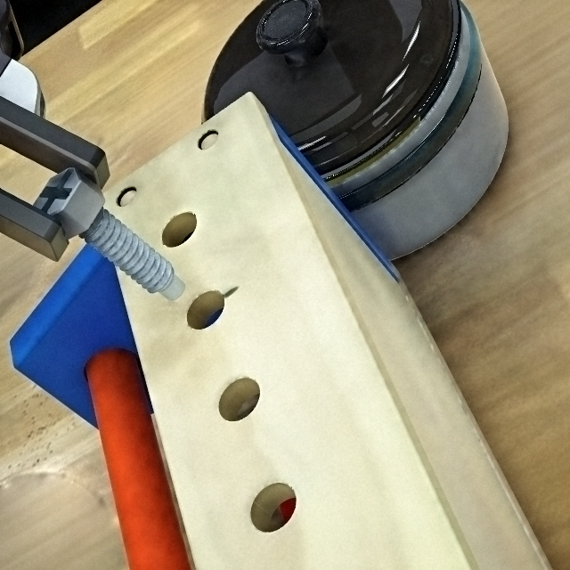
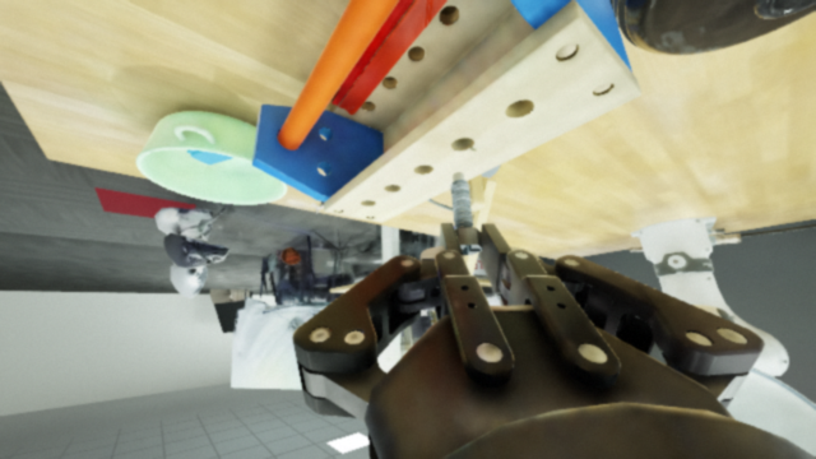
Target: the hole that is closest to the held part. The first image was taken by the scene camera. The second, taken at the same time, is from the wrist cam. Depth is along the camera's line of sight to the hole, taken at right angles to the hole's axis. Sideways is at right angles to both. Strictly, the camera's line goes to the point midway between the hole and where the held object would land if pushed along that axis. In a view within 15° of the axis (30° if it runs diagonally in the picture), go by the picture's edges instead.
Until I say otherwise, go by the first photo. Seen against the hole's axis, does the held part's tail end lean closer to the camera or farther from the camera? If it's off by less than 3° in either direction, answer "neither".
farther

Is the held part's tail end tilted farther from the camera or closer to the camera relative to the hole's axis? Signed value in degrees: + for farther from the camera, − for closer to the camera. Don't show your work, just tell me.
8

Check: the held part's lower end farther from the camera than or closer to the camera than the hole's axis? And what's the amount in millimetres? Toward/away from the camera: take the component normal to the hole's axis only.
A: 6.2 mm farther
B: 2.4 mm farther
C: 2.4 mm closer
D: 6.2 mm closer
D

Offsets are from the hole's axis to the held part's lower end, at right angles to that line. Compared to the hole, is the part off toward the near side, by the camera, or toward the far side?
Toward the near side, 6.2 mm.

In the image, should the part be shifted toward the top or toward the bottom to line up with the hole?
Toward the top

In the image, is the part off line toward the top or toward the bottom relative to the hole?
Toward the bottom

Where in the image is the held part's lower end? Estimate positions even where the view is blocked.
[177, 291]

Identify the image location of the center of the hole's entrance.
[205, 309]

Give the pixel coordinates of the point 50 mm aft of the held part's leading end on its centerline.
[58, 195]

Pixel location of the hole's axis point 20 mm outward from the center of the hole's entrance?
[169, 275]

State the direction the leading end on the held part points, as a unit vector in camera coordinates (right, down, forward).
[0.61, 0.54, 0.58]

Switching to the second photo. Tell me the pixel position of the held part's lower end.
[458, 175]

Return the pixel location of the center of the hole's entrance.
[462, 144]

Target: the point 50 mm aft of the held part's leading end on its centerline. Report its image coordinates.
[466, 248]

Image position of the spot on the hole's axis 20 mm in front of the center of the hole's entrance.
[465, 173]

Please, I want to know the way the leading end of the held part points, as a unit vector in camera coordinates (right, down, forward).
[-0.02, -0.91, 0.42]

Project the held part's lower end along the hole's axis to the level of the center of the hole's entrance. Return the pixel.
[455, 149]

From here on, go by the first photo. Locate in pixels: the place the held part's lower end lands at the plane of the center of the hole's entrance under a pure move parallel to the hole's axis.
[210, 322]
